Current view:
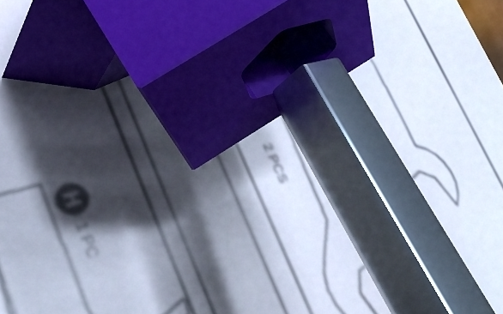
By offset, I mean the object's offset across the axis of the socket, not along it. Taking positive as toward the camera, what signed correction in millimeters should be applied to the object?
+6.8 mm
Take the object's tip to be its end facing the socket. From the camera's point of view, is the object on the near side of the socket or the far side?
The far side.
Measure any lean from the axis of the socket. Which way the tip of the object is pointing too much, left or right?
It points too much to the right.
